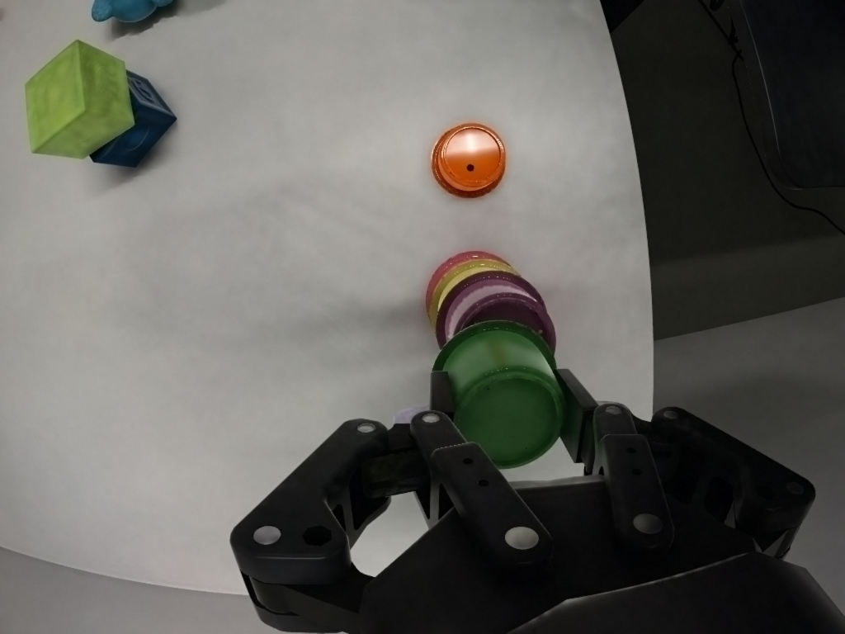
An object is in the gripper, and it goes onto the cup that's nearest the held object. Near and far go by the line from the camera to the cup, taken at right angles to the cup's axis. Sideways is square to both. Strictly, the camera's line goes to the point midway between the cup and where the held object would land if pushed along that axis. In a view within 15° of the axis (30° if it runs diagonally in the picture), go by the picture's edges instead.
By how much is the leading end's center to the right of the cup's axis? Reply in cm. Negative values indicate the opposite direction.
-1.12
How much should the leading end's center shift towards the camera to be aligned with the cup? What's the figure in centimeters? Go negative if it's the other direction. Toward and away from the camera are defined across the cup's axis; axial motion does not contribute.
0.86
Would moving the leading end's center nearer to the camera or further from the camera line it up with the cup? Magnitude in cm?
0.86 cm nearer
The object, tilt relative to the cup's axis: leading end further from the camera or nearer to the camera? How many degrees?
5 deg nearer
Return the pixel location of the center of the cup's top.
[506, 347]
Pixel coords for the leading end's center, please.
[494, 380]
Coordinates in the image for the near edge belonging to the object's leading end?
[464, 327]
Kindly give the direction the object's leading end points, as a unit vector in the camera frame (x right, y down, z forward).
[0.00, -0.29, 0.96]
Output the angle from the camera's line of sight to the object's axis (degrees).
27
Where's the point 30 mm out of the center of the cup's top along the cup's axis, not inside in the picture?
[520, 369]
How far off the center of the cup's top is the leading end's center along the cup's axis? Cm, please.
0.57 cm
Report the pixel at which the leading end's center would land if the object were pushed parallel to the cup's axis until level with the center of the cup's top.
[492, 375]
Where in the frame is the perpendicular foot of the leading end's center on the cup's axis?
[508, 351]
